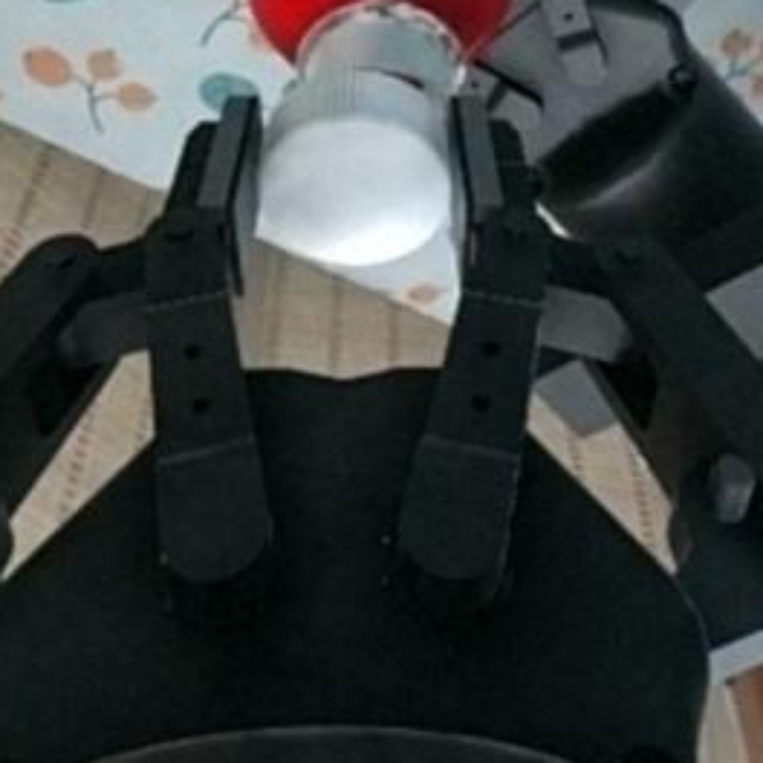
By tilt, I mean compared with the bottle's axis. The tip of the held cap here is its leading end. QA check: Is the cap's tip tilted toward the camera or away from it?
The tip is tilted 9° away from the camera.

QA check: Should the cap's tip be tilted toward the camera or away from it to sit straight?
The tip should be tilted 9° toward the camera.

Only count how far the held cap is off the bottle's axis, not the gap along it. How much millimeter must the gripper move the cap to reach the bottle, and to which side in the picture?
5 mm to the right
